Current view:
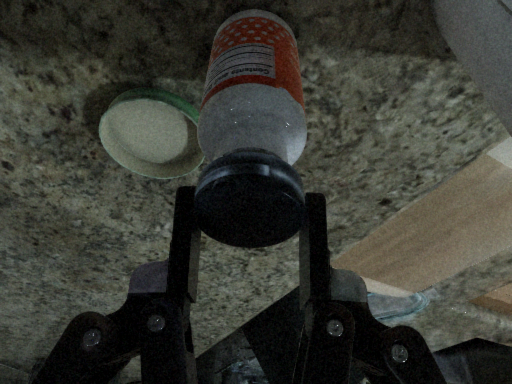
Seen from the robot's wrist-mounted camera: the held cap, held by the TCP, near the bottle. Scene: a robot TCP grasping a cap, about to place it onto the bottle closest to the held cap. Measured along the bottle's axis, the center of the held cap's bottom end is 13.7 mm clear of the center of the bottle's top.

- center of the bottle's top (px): (250, 175)
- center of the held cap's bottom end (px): (250, 189)
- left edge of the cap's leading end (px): (196, 187)
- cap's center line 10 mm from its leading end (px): (249, 211)
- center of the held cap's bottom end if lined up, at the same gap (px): (249, 200)
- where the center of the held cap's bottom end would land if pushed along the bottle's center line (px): (251, 164)
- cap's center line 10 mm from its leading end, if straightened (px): (249, 210)
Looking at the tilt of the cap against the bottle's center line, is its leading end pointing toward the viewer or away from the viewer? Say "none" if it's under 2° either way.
none
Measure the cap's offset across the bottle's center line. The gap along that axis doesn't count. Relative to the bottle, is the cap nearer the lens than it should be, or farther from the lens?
Nearer
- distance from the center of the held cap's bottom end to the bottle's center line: 6.6 mm
